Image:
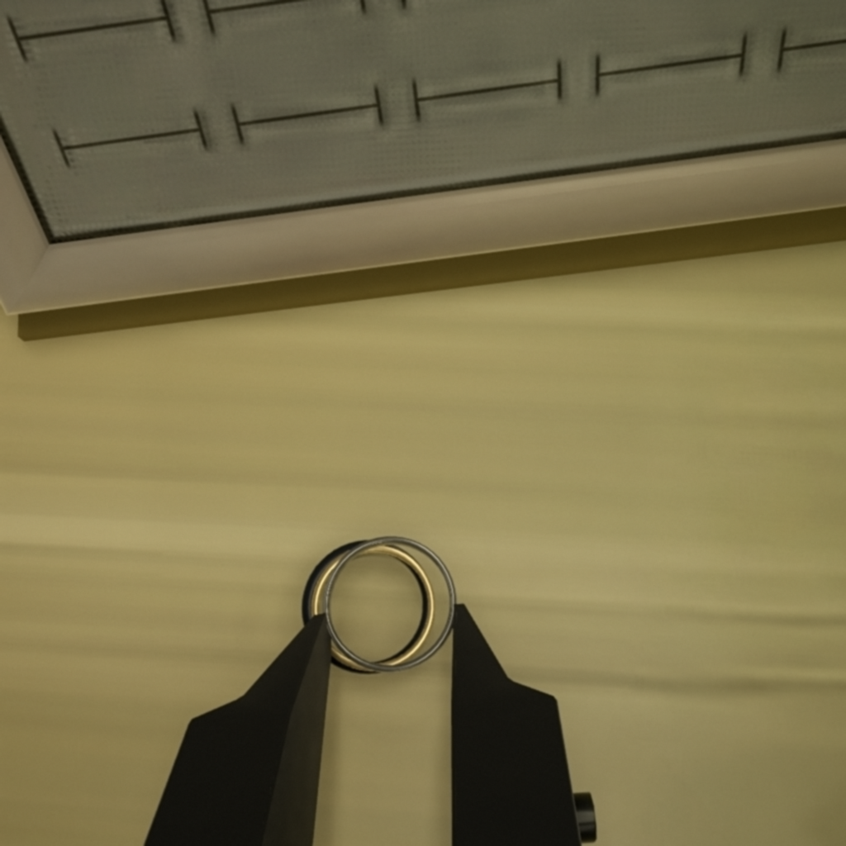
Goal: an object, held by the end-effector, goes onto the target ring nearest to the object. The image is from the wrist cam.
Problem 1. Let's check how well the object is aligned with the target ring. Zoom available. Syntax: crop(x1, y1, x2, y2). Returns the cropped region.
crop(290, 480, 580, 770)
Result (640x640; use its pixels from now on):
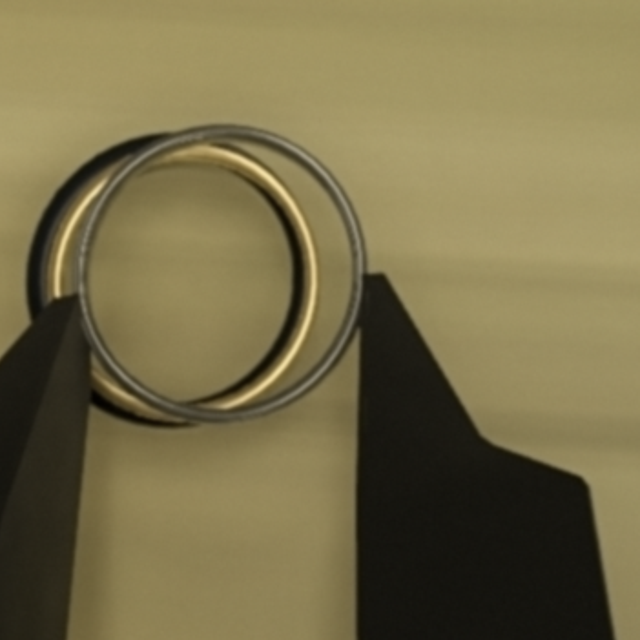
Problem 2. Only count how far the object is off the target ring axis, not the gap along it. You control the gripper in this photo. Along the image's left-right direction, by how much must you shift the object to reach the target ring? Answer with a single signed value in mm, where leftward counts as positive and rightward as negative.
+4 mm
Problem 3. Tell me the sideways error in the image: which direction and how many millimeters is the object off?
Right, 4 mm
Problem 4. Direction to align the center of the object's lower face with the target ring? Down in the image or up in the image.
up
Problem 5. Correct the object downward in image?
No
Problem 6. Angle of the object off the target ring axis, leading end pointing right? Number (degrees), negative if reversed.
1
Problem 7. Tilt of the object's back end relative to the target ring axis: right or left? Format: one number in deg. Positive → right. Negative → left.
-1
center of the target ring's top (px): (182, 278)
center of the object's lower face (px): (222, 274)
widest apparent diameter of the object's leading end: 298 px
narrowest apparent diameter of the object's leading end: 289 px
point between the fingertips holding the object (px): (222, 289)
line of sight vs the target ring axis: 9°
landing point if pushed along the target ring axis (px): (237, 291)
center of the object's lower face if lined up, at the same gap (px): (163, 260)
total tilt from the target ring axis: 1°
